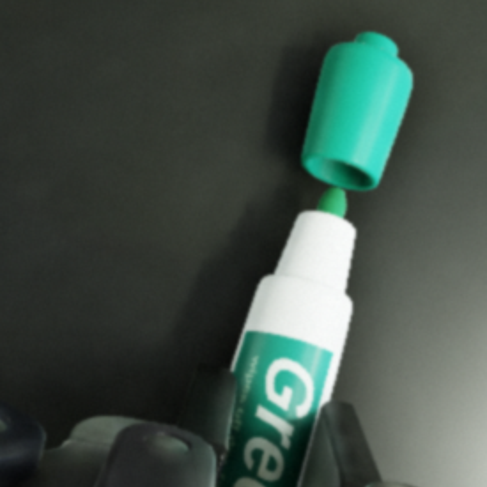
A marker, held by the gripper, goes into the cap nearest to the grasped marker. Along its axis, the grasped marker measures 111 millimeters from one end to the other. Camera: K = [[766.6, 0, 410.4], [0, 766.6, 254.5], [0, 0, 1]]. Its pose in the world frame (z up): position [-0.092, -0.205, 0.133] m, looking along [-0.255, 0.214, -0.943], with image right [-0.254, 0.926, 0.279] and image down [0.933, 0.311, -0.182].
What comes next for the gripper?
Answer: Tilt the marker's tail end 5° away from the camera, pivoting on its leading end. Move the marker 0.2 cm away from the camera. Then slide it straight in.
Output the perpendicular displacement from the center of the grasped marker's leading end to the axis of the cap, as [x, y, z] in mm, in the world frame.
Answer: [0.0, -0.2, -2.4]
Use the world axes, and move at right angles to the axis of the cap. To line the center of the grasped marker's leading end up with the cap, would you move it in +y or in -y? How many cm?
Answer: 0.0 cm
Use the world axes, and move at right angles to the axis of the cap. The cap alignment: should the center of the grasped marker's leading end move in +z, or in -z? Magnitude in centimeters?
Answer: -z, 0.2 cm
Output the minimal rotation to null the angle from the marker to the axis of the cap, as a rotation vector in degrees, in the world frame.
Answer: [0, 5, 0]
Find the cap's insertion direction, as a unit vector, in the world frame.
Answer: [-1.00, 0.00, 0.00]
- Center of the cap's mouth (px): x=339, y=173
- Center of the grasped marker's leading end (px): x=336, y=189
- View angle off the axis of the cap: 71°
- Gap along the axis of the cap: 0.4 cm
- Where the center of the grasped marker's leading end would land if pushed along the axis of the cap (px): x=342, y=170
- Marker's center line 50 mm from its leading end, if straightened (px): x=256, y=452
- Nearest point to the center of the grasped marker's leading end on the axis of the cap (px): x=333, y=192
